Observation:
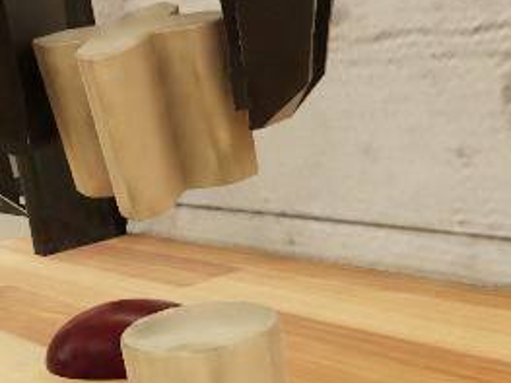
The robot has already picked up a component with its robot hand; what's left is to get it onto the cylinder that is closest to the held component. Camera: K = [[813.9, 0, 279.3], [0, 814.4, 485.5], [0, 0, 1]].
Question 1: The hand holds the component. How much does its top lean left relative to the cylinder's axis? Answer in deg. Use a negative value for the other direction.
4
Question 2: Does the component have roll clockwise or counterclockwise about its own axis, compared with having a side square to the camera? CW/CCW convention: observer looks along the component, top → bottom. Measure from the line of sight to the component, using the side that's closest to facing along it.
counterclockwise
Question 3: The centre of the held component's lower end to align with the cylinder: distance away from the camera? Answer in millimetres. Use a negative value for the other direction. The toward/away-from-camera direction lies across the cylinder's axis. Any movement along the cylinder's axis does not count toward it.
-9.8
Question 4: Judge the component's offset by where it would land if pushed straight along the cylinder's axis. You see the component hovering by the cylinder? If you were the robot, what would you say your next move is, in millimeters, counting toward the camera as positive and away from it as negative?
+9.8 mm
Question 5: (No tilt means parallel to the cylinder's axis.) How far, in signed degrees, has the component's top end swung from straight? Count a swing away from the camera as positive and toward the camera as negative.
-11°
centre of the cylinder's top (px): (199,323)
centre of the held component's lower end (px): (166,181)
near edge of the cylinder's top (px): (204,349)
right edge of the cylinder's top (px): (279,311)
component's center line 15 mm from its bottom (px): (145,91)
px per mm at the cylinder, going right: 5.6
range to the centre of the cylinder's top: 14.9 cm
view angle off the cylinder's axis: 73°
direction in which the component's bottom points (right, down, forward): [0.14, 0.75, 0.65]
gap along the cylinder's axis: 23.1 mm
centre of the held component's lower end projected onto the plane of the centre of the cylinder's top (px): (188,309)
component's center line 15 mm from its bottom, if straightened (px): (150,87)
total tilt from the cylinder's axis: 12°
